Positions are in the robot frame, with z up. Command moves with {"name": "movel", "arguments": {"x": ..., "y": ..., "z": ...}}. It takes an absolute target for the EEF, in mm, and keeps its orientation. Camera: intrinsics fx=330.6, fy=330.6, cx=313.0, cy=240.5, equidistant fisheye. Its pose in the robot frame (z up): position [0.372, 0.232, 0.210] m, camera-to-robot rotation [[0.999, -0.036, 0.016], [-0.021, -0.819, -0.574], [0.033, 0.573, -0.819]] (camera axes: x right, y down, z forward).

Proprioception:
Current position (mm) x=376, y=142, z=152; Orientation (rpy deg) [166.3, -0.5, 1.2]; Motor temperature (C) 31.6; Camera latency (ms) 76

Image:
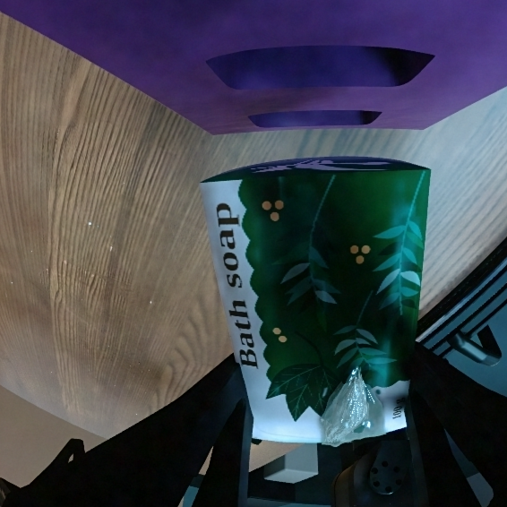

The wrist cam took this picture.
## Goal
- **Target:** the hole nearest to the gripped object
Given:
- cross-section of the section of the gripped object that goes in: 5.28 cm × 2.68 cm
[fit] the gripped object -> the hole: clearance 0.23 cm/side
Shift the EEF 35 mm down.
{"name": "movel", "arguments": {"x": 376, "y": 142, "z": 117}}
